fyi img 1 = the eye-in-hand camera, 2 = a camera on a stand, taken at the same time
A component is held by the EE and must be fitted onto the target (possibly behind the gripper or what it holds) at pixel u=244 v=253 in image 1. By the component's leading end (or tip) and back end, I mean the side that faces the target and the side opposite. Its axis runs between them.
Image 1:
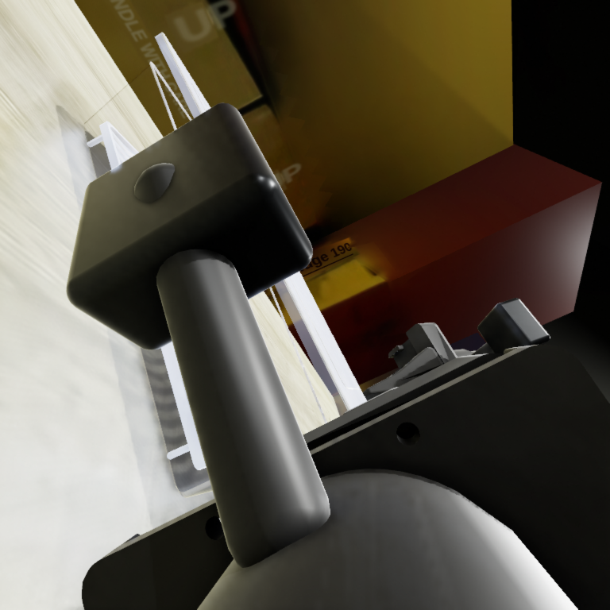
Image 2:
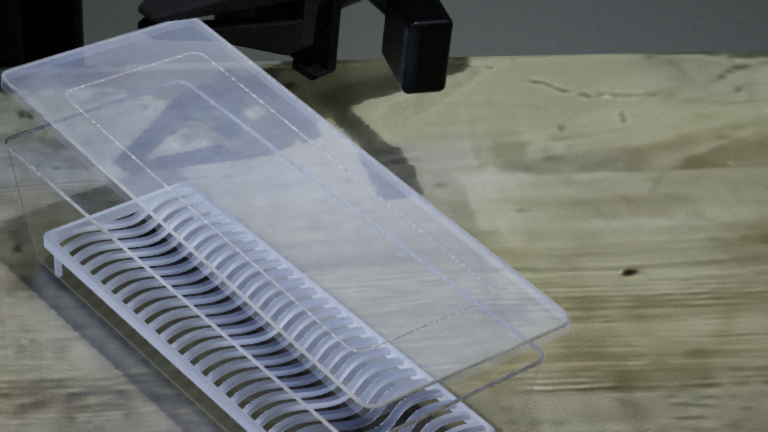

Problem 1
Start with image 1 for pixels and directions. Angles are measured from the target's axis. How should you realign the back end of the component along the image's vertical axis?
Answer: Tilt it down

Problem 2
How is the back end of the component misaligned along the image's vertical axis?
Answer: Tilted up

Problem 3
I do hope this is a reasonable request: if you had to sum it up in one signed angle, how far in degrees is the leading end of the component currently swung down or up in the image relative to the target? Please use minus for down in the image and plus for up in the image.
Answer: -3°

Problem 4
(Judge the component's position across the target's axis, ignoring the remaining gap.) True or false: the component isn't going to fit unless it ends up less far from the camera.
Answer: False

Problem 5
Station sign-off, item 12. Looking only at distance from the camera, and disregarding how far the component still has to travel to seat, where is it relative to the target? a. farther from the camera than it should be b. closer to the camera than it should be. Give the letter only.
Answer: b

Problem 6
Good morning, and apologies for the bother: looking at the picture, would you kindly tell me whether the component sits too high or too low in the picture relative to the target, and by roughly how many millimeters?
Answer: Too high, by 2.2 mm
